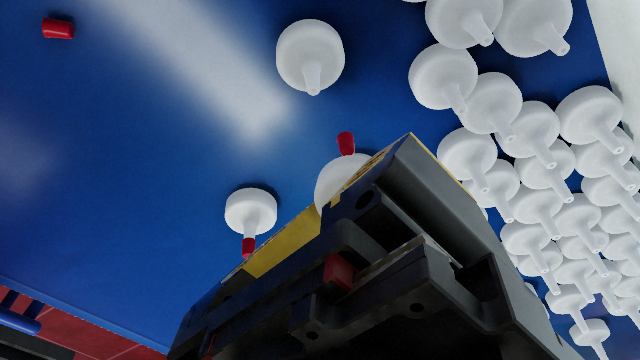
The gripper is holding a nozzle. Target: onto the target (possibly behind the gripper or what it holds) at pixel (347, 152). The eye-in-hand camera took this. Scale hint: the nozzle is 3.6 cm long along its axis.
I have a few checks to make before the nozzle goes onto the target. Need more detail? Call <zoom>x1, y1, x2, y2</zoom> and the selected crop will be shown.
<zoom>280, 130, 400, 250</zoom>
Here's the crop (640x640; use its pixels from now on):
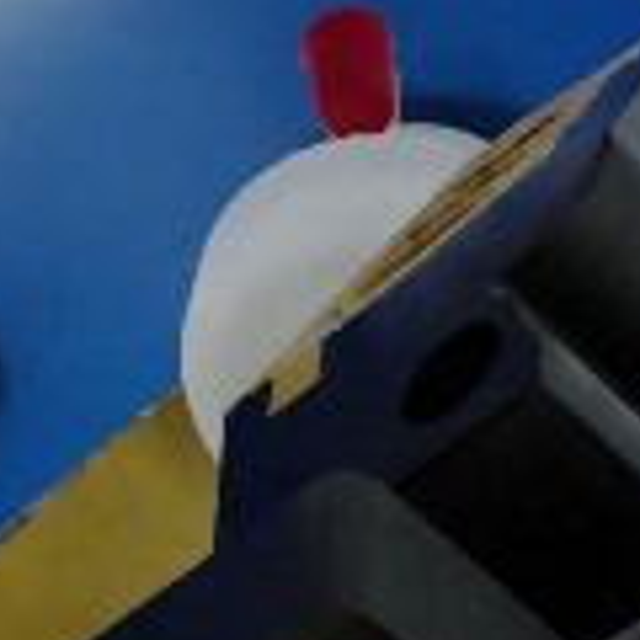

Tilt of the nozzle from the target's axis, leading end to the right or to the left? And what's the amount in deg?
9.8 degrees right

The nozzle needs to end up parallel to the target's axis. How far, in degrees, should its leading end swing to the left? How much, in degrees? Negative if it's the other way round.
9.8

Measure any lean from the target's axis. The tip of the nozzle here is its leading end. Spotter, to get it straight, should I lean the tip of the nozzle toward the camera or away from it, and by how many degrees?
Toward the camera, 12.0°

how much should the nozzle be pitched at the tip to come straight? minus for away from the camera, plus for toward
+12.0°

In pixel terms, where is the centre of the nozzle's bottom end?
(396, 308)

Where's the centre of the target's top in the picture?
(360, 117)

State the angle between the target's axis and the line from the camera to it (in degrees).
39.2

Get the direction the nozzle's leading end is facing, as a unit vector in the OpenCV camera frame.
[0.14, -0.53, 0.84]

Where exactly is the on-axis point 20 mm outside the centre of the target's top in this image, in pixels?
(388, 273)

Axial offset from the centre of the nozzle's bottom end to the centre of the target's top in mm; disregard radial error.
22.2 mm

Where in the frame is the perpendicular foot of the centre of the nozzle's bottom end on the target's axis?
(392, 291)

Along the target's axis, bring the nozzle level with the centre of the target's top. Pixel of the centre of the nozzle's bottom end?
(365, 133)
